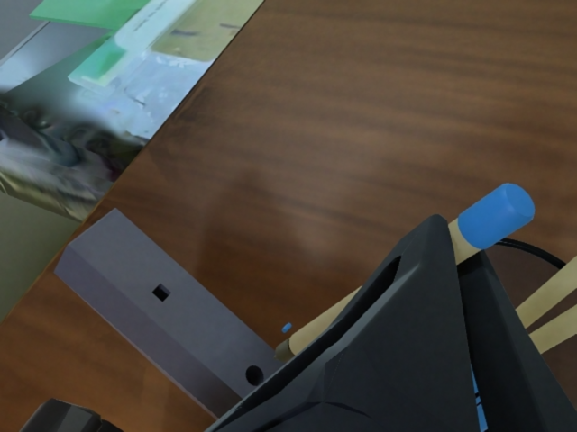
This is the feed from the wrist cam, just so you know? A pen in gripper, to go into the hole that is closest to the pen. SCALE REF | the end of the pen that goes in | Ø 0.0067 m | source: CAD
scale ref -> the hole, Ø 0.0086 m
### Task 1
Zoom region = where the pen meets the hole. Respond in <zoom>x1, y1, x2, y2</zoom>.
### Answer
<zoom>140, 242, 330, 432</zoom>
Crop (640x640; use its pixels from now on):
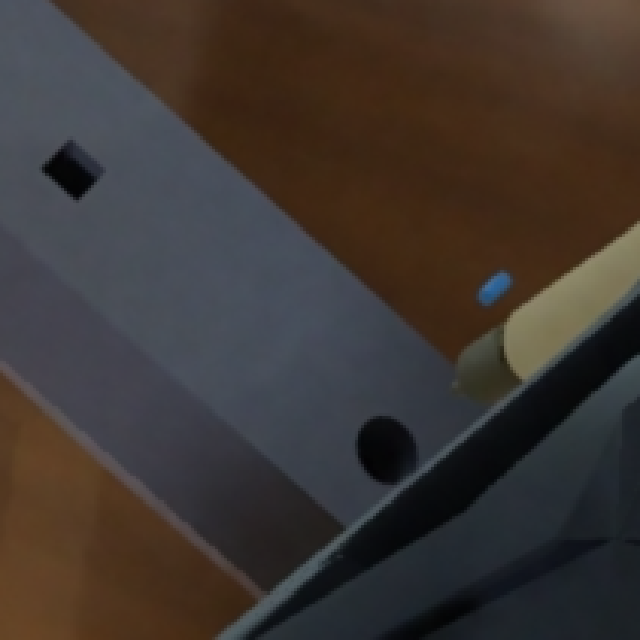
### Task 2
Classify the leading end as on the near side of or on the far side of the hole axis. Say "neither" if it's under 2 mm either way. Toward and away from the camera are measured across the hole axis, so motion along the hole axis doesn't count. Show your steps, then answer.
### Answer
Leading end at (454, 392), hole at (387, 450)
Gap along the axis ≈ 30.4 mm
Pushed straight in, it lands at (328, 475)
Its miss has a component of 63.2 px to the near side
Scale that way ≈ 6.99 px/mm
Offset = 63.2 / 6.99 = 9.0 mm
Answer: near side
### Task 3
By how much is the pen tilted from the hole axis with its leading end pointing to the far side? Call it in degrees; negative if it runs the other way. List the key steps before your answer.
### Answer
If it were straight, the pen would be seen about 36° from end-on
It's seen about 31° from end-on
Its back end leans 36 - 31 = 5° to the near side, so its leading end points to the far side
Answer: 5
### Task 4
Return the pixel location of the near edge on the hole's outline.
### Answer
(361, 466)
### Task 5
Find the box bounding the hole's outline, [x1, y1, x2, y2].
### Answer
[356, 416, 417, 484]
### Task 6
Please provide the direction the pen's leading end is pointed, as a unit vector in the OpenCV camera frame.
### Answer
[-0.45, 0.49, 0.75]
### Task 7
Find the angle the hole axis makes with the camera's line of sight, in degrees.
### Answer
34 deg
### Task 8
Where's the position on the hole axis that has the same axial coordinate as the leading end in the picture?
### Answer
(515, 367)
